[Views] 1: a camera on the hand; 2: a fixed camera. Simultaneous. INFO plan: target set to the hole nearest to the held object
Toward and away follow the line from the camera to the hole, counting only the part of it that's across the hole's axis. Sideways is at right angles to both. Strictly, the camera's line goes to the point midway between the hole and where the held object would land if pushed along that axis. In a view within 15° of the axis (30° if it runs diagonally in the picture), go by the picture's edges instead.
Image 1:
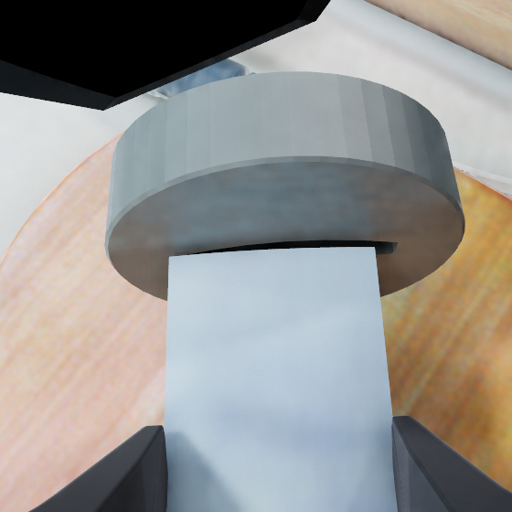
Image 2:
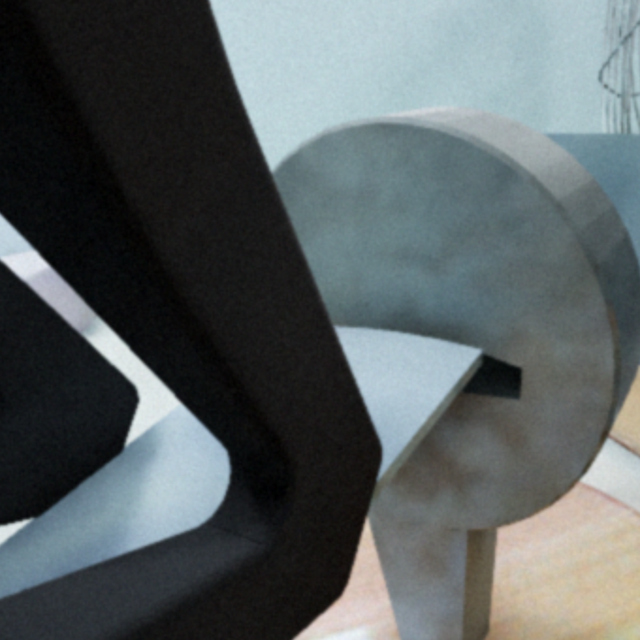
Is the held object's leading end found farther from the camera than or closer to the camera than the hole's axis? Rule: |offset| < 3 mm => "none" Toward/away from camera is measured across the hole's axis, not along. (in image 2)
none
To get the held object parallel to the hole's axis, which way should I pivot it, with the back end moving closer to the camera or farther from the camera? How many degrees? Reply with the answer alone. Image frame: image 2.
closer, 6 degrees
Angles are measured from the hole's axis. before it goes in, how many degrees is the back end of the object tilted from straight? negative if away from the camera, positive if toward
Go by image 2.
-6°
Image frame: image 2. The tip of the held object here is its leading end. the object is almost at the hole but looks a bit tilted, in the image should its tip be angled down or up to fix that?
its tip should be angled down.
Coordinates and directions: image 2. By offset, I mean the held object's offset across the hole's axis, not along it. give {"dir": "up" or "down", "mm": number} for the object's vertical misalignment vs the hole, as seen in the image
{"dir": "up", "mm": 4}
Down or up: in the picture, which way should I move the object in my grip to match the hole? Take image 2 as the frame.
down
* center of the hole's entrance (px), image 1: (285, 251)
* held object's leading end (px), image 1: (271, 252)
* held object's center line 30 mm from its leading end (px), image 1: (279, 453)
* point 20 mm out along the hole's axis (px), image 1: (293, 372)
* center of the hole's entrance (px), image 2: (391, 358)
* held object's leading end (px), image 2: (369, 339)
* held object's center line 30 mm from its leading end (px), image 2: (226, 475)
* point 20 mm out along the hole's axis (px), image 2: (307, 423)
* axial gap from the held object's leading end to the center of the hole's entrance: 1 mm
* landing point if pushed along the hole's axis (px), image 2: (374, 335)
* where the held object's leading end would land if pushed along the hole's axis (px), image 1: (271, 244)
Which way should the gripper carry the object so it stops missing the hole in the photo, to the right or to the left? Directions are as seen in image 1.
It should carry it to the right.
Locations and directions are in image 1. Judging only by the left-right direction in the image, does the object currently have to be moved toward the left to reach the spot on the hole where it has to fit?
No
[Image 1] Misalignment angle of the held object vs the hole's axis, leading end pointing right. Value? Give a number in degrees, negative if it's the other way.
1
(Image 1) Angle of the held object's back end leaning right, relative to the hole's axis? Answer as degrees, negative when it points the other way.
-1
